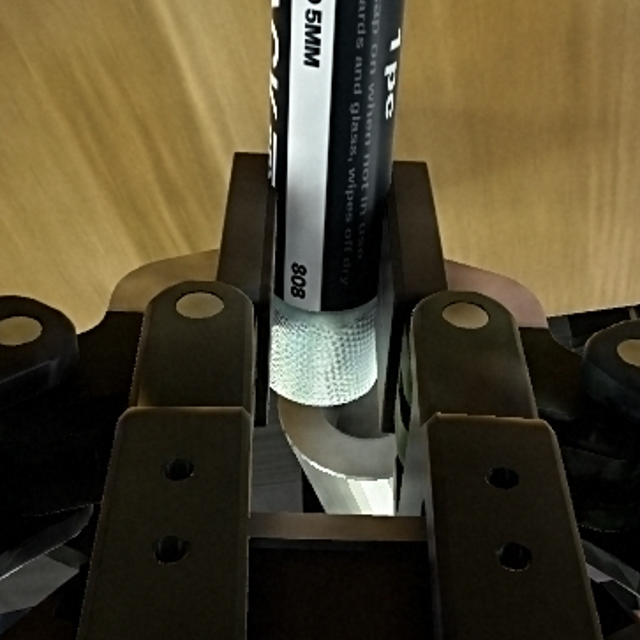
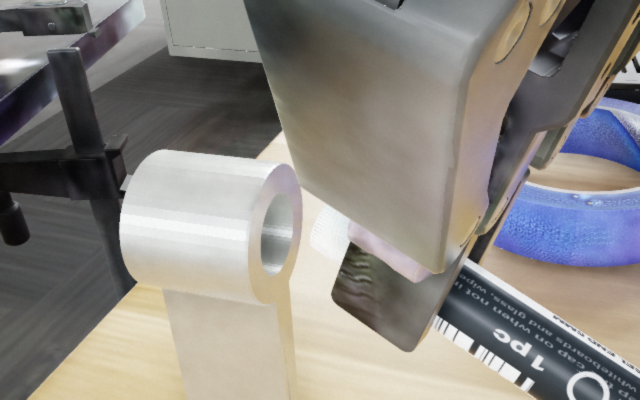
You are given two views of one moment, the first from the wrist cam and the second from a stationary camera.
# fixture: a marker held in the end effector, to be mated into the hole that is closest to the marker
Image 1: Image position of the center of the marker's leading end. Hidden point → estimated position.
(320, 370)
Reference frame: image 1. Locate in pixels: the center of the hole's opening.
(374, 385)
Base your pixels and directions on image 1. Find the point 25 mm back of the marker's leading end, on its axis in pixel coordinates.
(327, 233)
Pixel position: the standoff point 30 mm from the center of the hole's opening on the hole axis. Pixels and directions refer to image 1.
(336, 279)
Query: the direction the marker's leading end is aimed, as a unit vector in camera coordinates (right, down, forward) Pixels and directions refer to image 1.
[-0.06, 0.85, 0.53]
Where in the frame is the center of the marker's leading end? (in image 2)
(332, 214)
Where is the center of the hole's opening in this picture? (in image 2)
(277, 234)
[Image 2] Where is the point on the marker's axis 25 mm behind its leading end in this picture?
(420, 273)
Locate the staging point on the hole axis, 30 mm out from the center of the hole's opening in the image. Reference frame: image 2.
(402, 251)
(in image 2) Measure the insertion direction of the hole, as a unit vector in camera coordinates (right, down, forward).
[-0.94, -0.11, 0.31]
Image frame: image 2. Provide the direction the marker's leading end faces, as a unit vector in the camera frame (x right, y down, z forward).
[-0.79, -0.52, 0.32]
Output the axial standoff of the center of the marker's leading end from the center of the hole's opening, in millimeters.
11.6
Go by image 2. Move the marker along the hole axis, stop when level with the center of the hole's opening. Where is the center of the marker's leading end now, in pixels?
(287, 208)
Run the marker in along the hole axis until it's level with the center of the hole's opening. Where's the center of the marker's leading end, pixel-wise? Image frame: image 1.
(335, 406)
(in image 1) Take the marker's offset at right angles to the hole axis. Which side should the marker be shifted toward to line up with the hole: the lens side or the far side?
the far side
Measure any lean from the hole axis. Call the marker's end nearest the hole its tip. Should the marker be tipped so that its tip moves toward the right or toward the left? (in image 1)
Its tip should move toward the right.
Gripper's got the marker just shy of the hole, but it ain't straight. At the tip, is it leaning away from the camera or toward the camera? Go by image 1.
Toward
